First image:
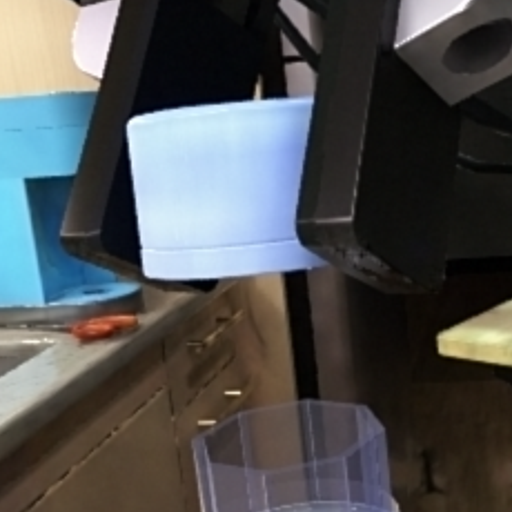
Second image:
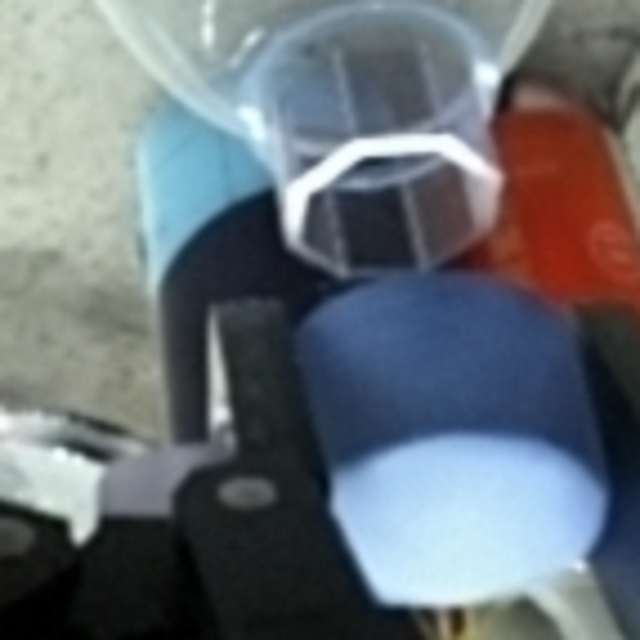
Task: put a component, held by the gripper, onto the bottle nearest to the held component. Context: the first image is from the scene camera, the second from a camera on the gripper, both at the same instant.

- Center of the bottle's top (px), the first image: (287,433)
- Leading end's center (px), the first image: (271,259)
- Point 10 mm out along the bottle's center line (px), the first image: (278,358)
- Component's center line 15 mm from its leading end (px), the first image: (256,138)
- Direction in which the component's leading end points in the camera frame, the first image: [0.10, 0.99, 0.13]
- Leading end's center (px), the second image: (425,369)
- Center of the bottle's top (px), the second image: (392,211)
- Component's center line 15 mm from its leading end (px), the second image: (446,494)
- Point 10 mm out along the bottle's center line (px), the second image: (408,283)
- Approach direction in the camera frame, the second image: [-0.05, -0.74, 0.67]
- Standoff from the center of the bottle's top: 22.3 mm
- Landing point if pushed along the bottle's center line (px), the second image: (388,203)
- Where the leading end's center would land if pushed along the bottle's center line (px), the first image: (290,428)
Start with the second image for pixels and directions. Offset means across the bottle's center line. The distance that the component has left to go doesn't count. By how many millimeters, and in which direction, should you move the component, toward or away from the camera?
1.7 mm away from the camera
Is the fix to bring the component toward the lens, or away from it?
Away from the lens, 1.7 mm.
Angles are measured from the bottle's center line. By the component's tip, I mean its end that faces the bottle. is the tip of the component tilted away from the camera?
yes
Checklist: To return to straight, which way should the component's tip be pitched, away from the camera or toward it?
The tip should be pitched 4.4° toward the camera.
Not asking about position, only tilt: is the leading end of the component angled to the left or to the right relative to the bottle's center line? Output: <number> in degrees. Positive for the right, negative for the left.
2.3
